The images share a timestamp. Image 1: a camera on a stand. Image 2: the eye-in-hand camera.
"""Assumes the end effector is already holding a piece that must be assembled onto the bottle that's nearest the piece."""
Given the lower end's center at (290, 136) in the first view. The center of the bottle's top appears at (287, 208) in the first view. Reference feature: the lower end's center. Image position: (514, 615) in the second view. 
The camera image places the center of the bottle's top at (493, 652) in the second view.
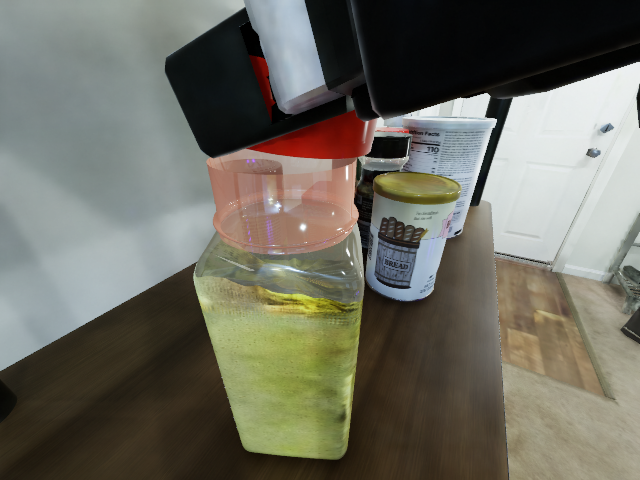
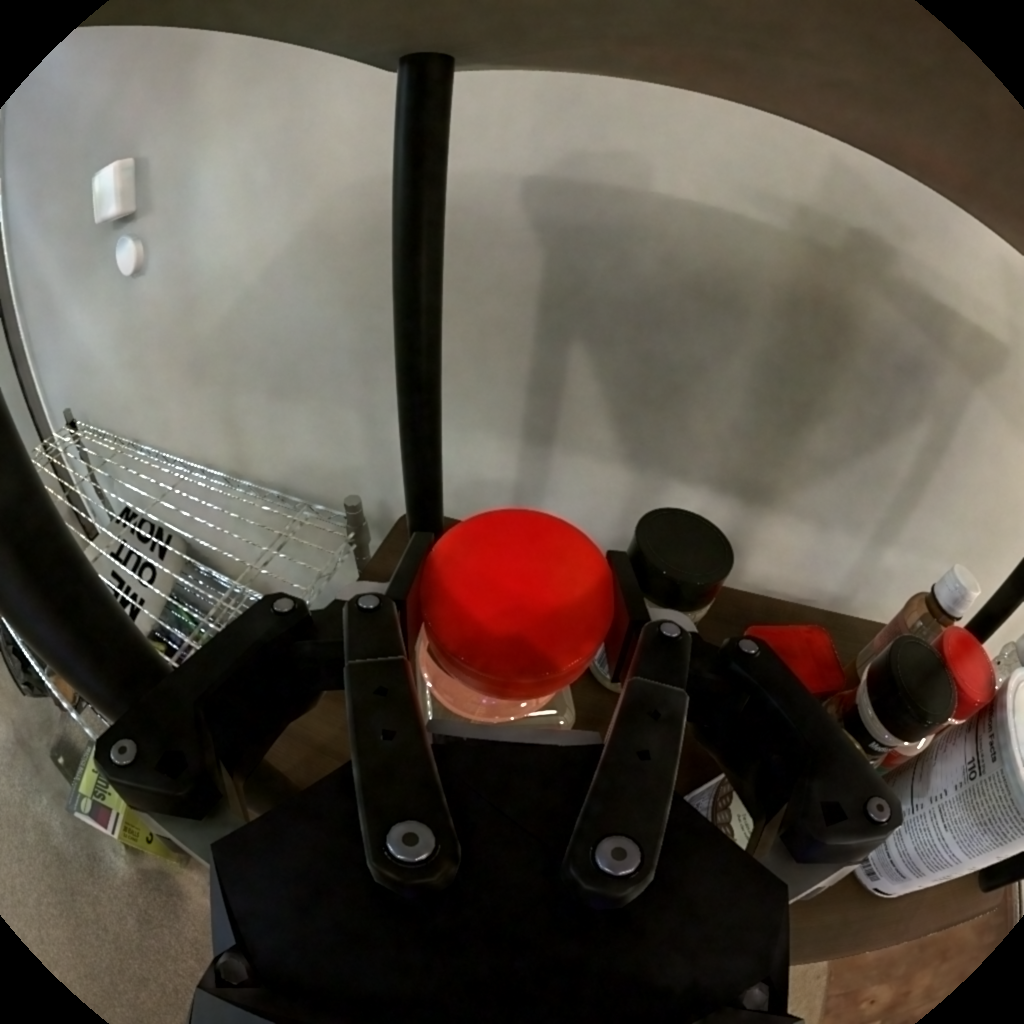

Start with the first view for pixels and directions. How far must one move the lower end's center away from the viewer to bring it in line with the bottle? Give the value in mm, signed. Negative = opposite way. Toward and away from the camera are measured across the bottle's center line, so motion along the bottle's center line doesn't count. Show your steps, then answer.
The first view: lower end at (290, 136), bottle at (287, 208)
The second view: lower end at (514, 615), bottle at (493, 652)
Let g be the gap along the axis, d the offset away from the first view's camera, and s the offset to the right in the first view
s ≈ 2.5 mm
In the first view it looks 24.4 mm out along the axis: 0.93 g + 0.37 d - 0.01 s = 24.4
In the second view it looks 5.3 mm across the axis (right is positive): 0.91 d + 0.42 s = 5.3
Solving: g = 24.4 mm, d = 4.7 mm
=> -4.7
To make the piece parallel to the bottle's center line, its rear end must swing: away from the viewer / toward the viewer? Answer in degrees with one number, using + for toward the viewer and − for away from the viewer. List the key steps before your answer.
If it were straight, the piece would be seen about 84° from end-on
It's seen about 80° from end-on
Its rear end leans 84 - 80 = 4° toward the viewer, so its lower end points away from the viewer
=> -4
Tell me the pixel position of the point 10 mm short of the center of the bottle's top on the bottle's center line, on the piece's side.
(285, 182)
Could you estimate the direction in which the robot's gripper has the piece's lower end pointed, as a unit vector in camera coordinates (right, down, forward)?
[-0.14, 0.84, 0.52]
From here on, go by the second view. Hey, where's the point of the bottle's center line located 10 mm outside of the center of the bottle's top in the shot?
(494, 637)
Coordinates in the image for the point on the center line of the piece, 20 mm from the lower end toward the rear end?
(519, 582)
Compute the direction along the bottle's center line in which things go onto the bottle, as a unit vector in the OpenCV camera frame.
[-0.08, 0.75, 0.66]
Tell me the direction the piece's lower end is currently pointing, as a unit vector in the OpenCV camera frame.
[-0.07, 0.64, 0.76]
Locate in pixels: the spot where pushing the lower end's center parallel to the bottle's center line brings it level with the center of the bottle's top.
(508, 655)
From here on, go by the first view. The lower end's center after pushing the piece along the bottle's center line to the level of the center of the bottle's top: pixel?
(293, 204)
